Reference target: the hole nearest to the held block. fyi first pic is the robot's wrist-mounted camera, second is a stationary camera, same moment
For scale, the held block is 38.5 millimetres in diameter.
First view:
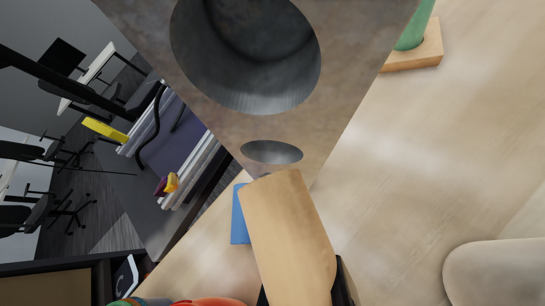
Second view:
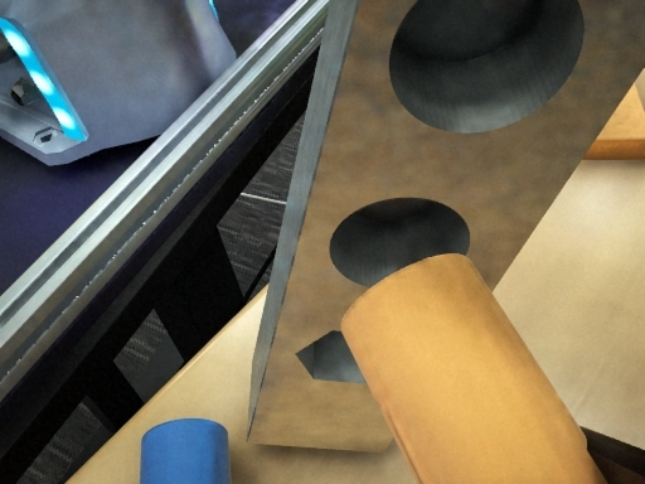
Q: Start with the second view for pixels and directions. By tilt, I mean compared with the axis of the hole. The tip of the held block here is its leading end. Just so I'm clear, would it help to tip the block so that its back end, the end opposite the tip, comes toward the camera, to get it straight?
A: Yes
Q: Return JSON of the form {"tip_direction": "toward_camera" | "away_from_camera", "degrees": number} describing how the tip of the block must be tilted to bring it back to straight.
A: {"tip_direction": "away_from_camera", "degrees": 13.6}
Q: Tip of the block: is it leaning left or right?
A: Left.
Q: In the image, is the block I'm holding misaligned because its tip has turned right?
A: No
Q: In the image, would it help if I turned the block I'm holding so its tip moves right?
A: Yes
